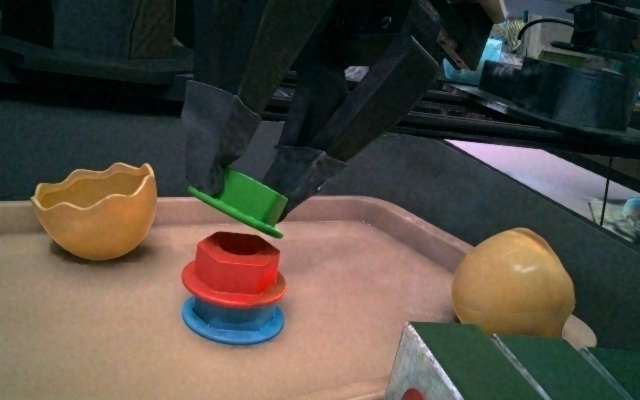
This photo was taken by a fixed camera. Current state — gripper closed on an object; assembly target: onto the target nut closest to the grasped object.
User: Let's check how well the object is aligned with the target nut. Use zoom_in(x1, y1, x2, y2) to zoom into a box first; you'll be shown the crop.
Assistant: zoom_in(130, 110, 310, 290)
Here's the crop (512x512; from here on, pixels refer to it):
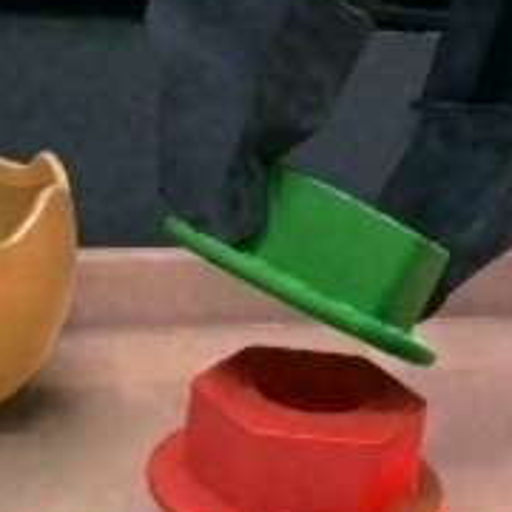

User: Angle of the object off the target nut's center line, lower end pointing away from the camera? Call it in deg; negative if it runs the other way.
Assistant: -18

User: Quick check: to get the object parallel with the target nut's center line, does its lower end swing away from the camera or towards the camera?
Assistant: Away

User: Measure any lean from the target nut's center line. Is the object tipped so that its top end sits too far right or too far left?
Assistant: right

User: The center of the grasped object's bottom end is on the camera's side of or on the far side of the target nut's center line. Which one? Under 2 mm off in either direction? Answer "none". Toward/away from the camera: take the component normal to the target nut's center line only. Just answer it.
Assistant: Far side
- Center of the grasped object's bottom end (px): [296, 301]
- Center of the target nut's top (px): [311, 387]
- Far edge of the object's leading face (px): [284, 287]
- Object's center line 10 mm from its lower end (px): [337, 223]
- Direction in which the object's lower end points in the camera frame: [-0.46, 0.88, -0.04]
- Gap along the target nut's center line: 8.4 mm
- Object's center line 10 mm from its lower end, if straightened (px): [308, 218]
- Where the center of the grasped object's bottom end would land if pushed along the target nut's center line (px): [286, 368]
